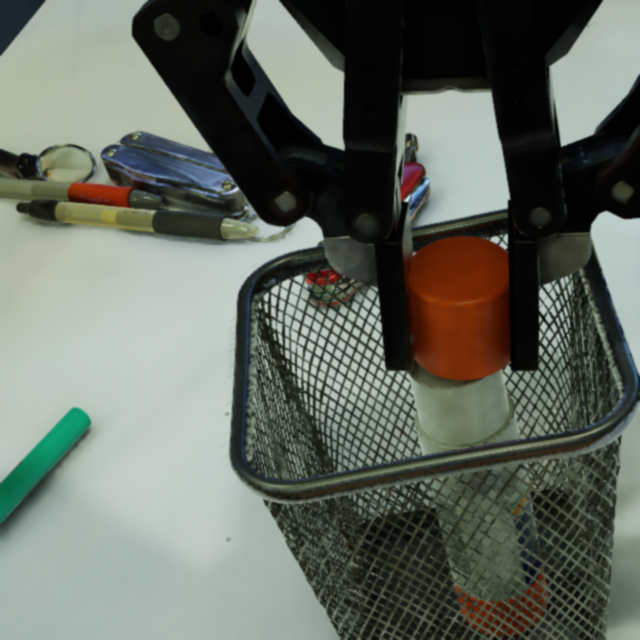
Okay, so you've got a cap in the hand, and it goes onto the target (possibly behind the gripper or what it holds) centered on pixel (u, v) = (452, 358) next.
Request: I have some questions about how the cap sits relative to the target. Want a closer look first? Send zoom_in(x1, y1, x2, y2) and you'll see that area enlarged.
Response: zoom_in(360, 270, 550, 460)
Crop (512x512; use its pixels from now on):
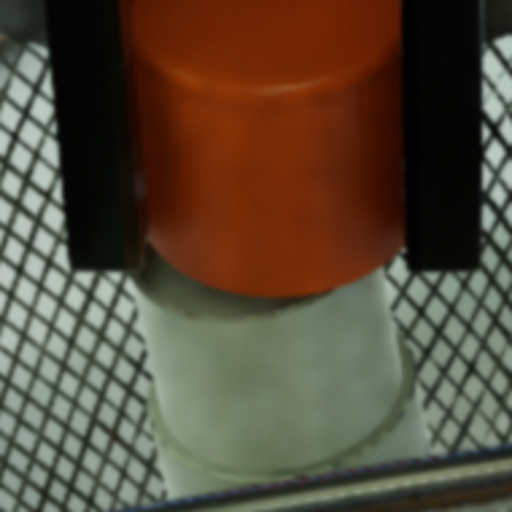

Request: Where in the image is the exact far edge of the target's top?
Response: [234, 161]

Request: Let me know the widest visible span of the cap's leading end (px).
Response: 288

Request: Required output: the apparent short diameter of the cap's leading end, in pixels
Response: 194

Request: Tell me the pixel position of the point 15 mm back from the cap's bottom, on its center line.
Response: [274, 80]

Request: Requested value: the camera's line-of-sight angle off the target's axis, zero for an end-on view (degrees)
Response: 50

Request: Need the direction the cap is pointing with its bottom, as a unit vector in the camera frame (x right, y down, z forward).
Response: [0.12, 0.74, 0.66]

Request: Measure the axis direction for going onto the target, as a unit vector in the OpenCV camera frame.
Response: [0.22, 0.77, 0.60]

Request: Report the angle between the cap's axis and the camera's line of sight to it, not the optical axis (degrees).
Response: 47

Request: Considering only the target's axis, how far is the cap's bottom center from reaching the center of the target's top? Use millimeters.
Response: 2.3 mm

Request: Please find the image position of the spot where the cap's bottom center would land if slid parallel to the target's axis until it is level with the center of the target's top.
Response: [285, 216]

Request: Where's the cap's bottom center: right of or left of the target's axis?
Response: Right

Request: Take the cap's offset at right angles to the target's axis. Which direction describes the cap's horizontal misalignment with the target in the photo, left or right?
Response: Right

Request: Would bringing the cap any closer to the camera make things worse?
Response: No

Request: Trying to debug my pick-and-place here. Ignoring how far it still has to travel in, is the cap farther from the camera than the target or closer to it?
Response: Farther

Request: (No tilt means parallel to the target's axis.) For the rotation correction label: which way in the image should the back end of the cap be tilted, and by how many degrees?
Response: Left, 6°

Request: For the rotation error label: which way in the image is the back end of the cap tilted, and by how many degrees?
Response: Right, 6°

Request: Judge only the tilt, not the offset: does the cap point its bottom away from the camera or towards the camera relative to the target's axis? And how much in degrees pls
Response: 4° away

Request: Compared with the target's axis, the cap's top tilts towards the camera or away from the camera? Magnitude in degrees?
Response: 4° towards

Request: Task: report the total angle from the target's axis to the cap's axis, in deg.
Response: 7
